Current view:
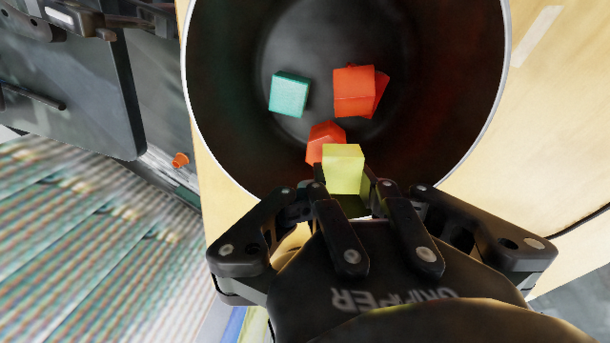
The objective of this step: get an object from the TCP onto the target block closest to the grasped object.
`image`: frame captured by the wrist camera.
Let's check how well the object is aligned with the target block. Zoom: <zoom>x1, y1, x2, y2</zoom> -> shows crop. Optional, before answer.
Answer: <zoom>260, 110, 380, 230</zoom>
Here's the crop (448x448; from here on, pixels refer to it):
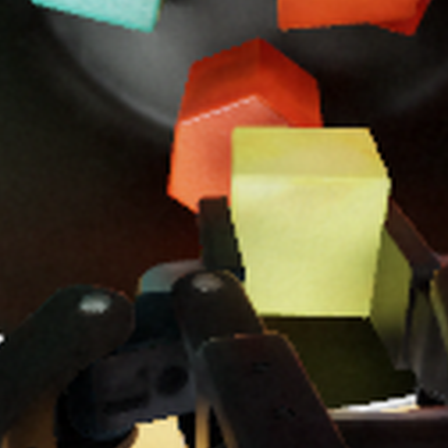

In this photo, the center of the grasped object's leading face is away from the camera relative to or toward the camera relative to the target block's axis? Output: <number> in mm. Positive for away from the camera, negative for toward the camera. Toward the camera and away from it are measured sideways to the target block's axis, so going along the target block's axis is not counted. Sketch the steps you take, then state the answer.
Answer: Leading end at (295, 191), target block at (243, 170)
Gap along the axis ≈ 12.9 mm
Pushed straight on, it lands at (294, 164)
Its miss has a component of 6.2 px toward the camera
Scale that way ≈ 3.47 px/mm
Offset = 6.2 / 3.47 = 1.8 mm
So: -1.8

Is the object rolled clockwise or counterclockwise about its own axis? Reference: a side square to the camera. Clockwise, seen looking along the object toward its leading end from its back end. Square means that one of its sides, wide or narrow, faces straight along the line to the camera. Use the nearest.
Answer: Clockwise

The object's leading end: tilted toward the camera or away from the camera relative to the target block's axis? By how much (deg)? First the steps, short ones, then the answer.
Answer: If it were straight, the object would be seen about 31° from end-on
It's seen about 26° from end-on
Its back end leans 31 - 26 = 5° toward the camera, so its leading end points away from the camera
So: Away, 5°

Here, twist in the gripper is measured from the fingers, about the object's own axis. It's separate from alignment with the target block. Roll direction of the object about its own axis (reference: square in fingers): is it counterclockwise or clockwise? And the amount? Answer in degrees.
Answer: 0°

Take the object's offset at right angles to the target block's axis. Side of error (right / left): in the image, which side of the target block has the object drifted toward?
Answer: Right

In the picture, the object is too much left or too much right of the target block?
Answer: Too much right
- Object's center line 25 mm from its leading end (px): (303, 244)
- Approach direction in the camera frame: [0.12, -0.56, 0.82]
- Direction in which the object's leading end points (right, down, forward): [0.08, -0.49, 0.87]
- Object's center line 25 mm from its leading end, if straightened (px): (297, 253)
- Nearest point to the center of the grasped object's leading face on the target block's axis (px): (241, 196)
